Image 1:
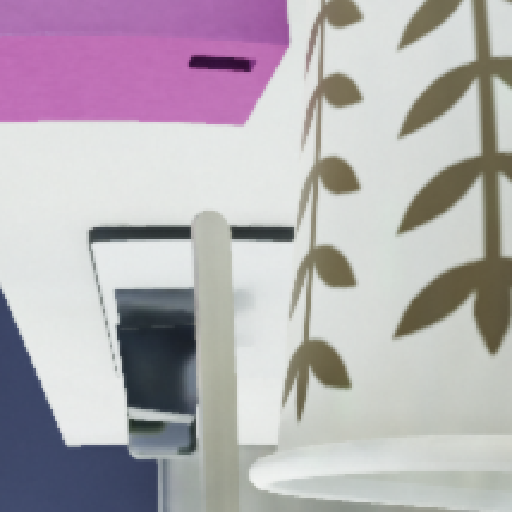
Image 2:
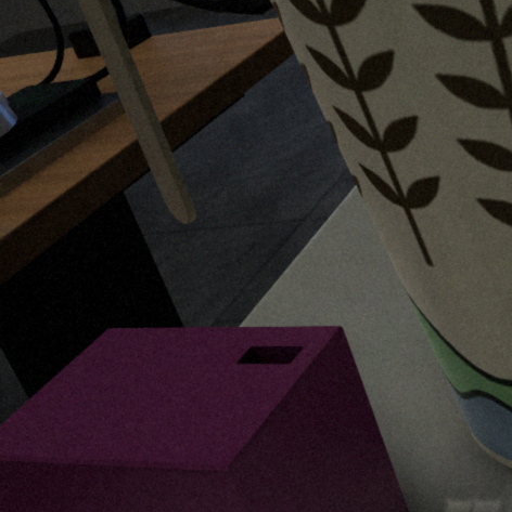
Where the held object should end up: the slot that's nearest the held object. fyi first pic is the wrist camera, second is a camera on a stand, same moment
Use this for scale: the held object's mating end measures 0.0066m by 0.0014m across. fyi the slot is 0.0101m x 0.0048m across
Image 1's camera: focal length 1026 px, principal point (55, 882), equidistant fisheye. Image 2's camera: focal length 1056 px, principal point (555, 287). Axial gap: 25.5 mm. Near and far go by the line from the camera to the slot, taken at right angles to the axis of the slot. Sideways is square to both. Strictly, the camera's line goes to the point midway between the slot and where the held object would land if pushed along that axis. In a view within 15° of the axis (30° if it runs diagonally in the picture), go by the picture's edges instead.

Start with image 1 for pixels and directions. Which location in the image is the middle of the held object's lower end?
(210, 210)
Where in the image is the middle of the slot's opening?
(222, 63)
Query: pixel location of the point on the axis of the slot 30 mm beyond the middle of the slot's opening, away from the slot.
(232, 233)
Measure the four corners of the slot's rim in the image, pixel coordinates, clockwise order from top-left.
(191, 55), (257, 59), (251, 72), (187, 68)
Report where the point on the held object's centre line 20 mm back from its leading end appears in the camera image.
(215, 332)
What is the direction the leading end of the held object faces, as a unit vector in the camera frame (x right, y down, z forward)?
[-0.03, -0.94, -0.33]
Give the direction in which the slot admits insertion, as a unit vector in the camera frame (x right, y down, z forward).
[-0.03, -0.95, -0.32]
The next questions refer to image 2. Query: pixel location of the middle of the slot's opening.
(269, 355)
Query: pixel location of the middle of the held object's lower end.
(187, 221)
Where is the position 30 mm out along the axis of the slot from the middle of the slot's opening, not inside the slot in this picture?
(201, 185)
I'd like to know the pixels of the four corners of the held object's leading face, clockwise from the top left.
(173, 220), (181, 216), (200, 223), (192, 227)
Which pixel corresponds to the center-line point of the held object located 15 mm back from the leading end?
(146, 126)
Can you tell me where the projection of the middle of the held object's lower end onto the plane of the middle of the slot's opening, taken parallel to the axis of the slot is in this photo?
(247, 364)
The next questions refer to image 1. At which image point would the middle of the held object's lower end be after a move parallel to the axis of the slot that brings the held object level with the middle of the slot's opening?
(201, 69)
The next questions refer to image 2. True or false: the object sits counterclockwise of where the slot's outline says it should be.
False.
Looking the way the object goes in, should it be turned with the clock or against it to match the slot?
Against it
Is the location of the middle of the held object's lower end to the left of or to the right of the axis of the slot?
Left
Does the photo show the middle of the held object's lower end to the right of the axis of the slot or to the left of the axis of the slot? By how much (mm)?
3.7 mm left
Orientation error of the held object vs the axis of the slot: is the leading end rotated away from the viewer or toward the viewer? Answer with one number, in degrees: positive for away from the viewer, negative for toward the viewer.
0
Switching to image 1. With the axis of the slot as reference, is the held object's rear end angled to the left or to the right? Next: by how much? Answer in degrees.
0°
